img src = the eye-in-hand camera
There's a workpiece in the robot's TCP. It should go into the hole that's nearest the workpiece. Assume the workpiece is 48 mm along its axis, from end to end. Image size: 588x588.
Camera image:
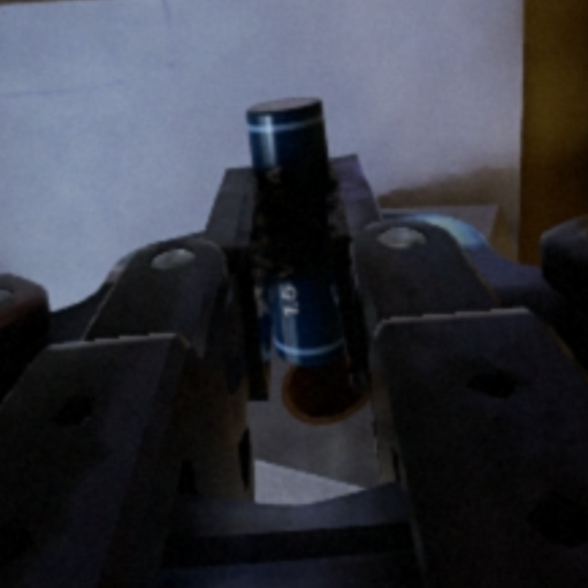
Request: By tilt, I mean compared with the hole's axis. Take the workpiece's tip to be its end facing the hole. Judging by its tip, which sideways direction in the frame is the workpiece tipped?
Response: Left

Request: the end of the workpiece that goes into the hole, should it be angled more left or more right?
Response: right

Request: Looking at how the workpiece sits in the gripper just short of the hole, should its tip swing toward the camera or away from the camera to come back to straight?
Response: Its tip should swing 4.8° away from the camera.

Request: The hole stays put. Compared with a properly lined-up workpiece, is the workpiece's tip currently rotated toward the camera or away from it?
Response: The tip is rotated 4.8° toward the camera.

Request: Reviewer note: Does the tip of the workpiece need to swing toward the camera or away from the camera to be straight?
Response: The tip needs to swing 4.8° away from the camera.

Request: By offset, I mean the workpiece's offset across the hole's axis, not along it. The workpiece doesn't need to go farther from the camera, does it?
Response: Yes, it does.

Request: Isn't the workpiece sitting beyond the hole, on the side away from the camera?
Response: No

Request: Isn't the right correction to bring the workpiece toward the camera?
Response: No
